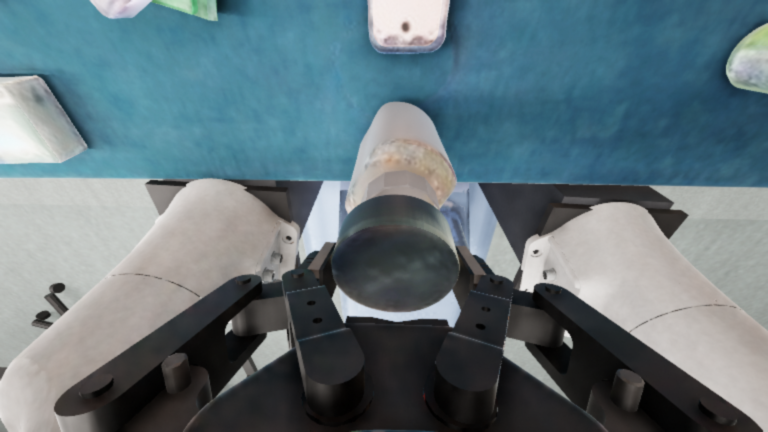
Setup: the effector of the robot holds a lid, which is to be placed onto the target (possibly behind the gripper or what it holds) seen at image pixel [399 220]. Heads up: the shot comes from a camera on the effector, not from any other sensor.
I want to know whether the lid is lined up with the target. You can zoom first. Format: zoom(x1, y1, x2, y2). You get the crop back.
zoom(280, 110, 480, 310)
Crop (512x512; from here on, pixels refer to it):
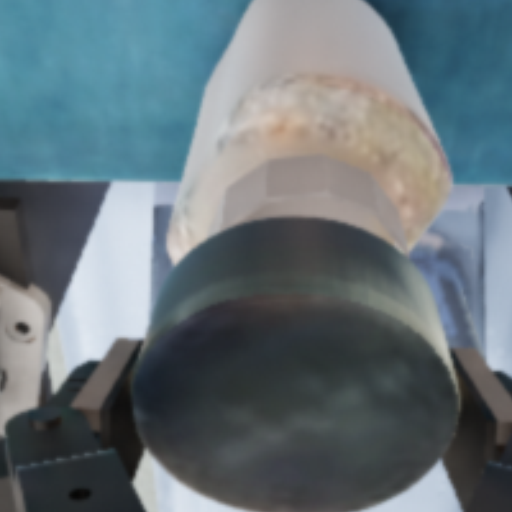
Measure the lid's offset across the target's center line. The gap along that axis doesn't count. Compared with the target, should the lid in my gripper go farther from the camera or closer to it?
It should go farther from the camera.
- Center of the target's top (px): (307, 282)
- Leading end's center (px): (295, 336)
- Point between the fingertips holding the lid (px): (293, 388)
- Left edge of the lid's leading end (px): (154, 339)
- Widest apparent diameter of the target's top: 206 px
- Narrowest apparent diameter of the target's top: 167 px
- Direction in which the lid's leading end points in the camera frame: [0.04, -0.58, 0.81]
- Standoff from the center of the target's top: 36 mm
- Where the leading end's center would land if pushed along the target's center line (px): (293, 245)
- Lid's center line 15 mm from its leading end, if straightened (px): (296, 386)
